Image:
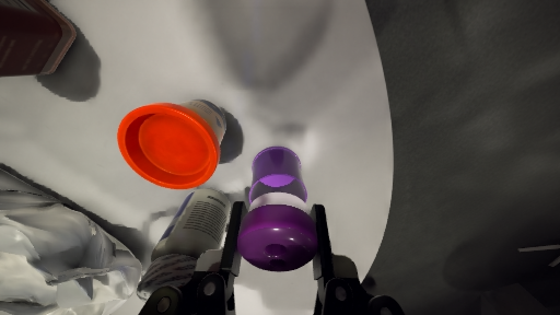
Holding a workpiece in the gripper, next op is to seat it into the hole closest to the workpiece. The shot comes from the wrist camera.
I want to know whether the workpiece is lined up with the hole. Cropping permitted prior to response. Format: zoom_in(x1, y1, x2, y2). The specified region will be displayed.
zoom_in(190, 150, 350, 310)
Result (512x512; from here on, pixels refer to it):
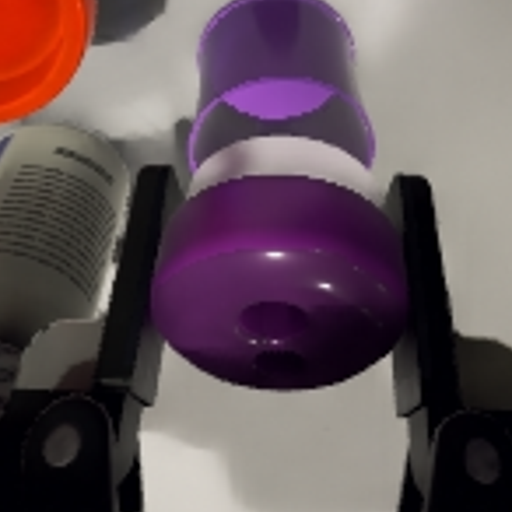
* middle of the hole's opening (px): [282, 153]
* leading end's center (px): [283, 204]
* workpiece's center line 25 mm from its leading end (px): [278, 324]
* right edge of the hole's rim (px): [370, 148]
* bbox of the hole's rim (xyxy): [193, 81, 369, 216]
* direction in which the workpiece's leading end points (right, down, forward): [0.03, -0.56, 0.83]
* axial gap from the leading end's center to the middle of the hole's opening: 15.7 mm
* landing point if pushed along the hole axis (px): [280, 153]
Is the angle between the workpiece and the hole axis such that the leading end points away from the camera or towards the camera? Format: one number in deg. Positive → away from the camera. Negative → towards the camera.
-5
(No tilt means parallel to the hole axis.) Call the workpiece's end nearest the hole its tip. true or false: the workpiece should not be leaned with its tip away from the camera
false
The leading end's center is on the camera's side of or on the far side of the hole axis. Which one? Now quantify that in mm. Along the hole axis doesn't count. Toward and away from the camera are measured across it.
camera's side, 0.1 mm
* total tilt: 7°
